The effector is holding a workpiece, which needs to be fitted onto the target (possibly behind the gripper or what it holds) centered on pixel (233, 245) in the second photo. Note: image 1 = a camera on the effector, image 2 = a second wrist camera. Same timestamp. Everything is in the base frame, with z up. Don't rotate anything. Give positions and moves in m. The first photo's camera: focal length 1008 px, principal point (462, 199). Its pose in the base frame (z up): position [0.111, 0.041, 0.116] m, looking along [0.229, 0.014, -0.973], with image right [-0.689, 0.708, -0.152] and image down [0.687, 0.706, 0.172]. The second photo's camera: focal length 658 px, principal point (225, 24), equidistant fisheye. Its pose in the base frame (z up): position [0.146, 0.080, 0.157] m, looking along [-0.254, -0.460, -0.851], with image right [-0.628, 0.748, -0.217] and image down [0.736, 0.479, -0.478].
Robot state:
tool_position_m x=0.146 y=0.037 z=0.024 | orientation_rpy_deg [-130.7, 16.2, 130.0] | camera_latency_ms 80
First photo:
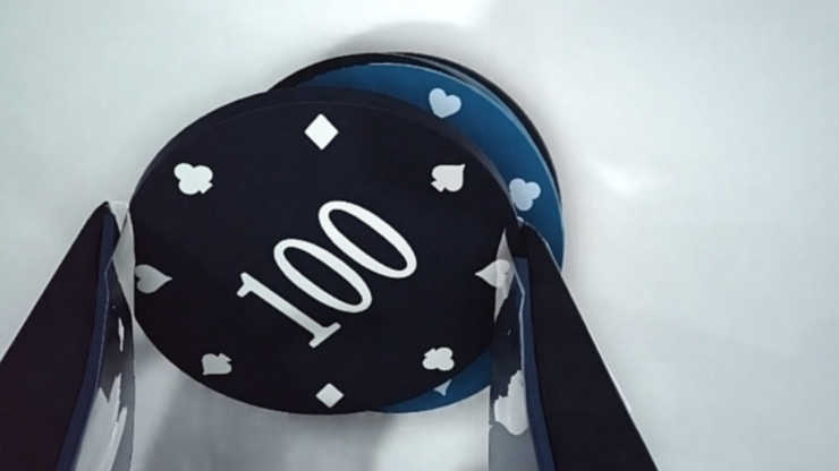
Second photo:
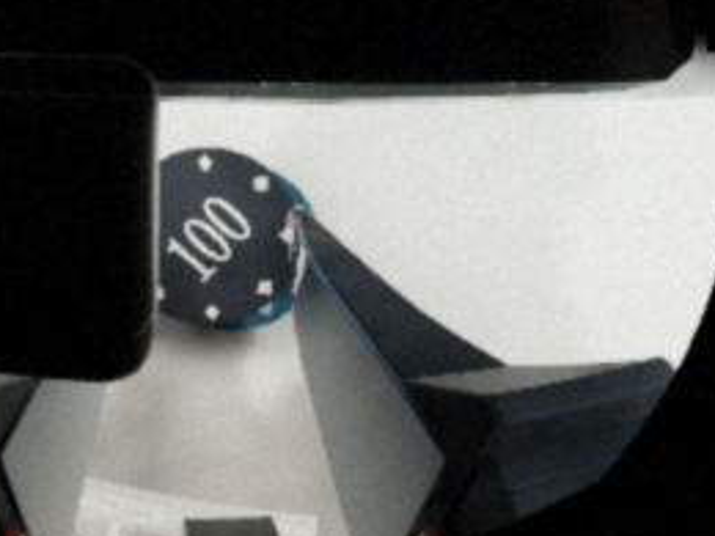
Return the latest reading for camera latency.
80 ms
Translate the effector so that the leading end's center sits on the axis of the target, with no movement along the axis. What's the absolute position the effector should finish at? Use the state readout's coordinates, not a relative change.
x=0.144 y=0.040 z=0.024
